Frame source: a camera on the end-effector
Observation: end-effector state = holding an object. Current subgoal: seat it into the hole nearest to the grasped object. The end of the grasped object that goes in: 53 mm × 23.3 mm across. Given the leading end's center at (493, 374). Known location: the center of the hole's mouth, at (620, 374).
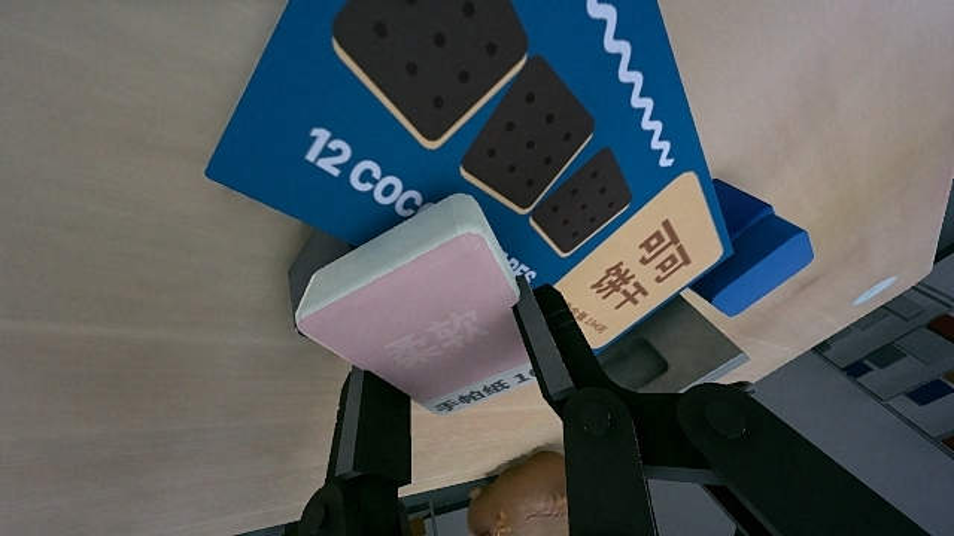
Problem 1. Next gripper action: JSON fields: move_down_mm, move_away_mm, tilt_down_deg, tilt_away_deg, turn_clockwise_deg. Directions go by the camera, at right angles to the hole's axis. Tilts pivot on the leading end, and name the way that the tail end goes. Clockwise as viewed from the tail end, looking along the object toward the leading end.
{"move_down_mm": -12.4, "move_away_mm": -6.5, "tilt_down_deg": 23, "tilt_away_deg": 13, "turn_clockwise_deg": -5}
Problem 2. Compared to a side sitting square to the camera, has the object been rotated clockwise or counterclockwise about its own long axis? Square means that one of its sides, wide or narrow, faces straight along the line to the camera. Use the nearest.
Clockwise
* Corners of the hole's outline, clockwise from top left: (578, 380), (642, 333), (672, 367), (599, 415)
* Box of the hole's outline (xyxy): [578, 333, 672, 415]
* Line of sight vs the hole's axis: 22°
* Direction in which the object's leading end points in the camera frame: [0.42, 0.68, 0.60]
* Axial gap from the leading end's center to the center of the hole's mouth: 110.9 mm
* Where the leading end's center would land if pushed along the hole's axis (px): (609, 392)
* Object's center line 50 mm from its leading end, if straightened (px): (384, 356)
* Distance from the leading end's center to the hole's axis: 13.9 mm
